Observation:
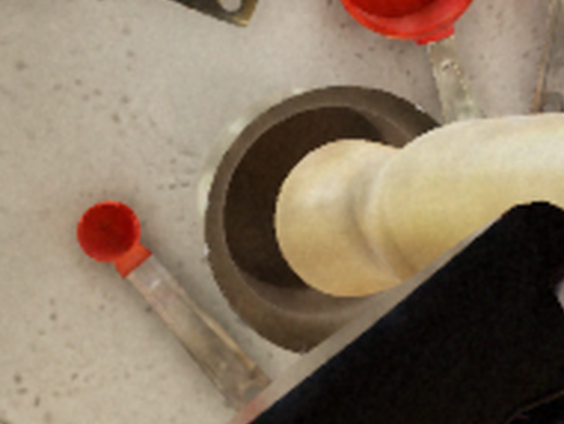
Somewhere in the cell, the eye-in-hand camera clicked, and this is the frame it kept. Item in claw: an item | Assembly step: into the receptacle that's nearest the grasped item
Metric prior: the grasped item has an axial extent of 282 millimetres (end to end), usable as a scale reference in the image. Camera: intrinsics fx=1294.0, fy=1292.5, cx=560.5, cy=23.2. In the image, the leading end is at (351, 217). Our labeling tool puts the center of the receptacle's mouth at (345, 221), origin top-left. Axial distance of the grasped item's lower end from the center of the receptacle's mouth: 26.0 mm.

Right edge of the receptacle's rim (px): (476, 218)
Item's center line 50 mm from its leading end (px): (405, 215)
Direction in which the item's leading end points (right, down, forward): [-0.41, 0.14, 0.90]
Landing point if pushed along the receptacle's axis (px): (341, 211)
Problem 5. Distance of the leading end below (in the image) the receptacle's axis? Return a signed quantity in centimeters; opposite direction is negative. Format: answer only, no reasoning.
-0.3
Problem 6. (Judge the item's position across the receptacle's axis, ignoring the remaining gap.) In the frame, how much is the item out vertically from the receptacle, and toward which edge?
3 mm, toward the top edge
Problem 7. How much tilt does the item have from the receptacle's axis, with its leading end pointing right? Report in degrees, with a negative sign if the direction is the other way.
-9
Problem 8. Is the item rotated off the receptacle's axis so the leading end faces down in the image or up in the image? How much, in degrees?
Down, 4 degrees
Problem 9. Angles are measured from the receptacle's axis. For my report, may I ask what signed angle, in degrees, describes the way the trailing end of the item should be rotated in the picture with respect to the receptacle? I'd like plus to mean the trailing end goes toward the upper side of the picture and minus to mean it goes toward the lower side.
-4°
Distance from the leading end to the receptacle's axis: 0.3 cm
